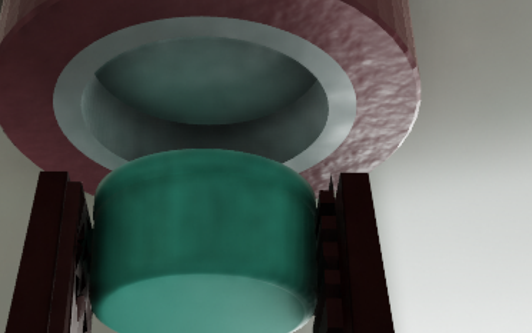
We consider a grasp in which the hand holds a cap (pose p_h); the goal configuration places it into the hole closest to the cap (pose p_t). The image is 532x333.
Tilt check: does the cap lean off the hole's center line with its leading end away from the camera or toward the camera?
toward
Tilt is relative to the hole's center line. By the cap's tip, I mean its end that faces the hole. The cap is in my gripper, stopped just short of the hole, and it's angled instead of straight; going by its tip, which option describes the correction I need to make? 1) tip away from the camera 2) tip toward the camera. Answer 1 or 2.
1
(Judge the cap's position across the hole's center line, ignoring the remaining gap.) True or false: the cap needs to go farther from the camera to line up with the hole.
False
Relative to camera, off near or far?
Far
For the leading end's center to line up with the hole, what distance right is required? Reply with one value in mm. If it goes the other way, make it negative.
0
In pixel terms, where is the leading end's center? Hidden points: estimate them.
[205, 204]
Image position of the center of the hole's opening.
[205, 114]
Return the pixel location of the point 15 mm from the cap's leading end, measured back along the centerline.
[203, 299]
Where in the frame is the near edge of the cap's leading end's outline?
[206, 148]
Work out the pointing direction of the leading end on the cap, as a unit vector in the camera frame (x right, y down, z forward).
[0.00, -0.82, 0.57]
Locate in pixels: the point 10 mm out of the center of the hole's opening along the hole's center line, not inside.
[203, 172]
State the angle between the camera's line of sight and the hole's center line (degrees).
55 degrees
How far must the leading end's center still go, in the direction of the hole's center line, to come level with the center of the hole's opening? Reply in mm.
9 mm
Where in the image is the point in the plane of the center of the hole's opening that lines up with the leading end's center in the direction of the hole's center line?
[206, 154]
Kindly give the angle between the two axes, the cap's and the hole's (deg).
2 degrees
